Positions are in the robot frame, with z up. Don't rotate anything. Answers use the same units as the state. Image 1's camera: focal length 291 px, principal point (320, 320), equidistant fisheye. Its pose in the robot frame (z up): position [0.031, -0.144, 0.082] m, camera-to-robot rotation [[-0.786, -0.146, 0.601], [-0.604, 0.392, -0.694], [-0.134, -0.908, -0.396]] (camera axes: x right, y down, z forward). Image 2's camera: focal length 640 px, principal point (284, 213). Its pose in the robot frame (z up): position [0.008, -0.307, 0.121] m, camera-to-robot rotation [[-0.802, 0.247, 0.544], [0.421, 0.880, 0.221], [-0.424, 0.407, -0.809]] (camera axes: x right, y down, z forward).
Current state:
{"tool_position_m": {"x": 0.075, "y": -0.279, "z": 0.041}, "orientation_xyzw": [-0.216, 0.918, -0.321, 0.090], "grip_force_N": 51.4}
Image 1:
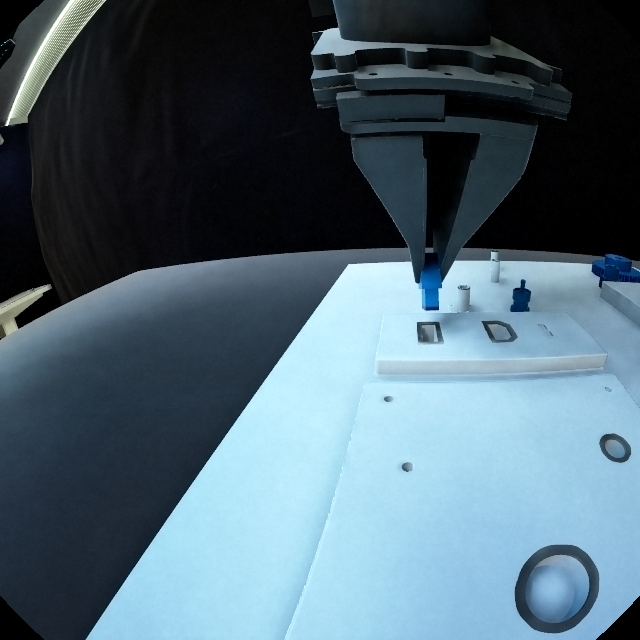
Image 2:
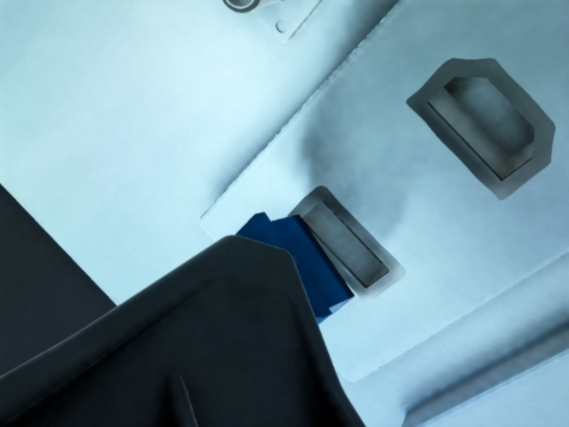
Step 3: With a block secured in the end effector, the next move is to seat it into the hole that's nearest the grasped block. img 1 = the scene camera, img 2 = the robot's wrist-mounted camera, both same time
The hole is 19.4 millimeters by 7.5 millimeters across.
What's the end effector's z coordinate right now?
0.041 m
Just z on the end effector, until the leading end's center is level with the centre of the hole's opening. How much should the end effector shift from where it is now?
{"x": 0.000, "y": 0.000, "z": -0.011}
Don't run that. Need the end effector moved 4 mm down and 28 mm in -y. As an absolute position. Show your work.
Now at {"x": 0.075, "y": -0.279, "z": 0.041}
Move by {"x": 0.000, "y": -0.028, "z": -0.004}
x: 0.075 + 0.000 = 0.075
y: -0.279 - 0.028 = -0.307
z: 0.041 - 0.004 = 0.037
=> {"x": 0.075, "y": -0.307, "z": 0.037}
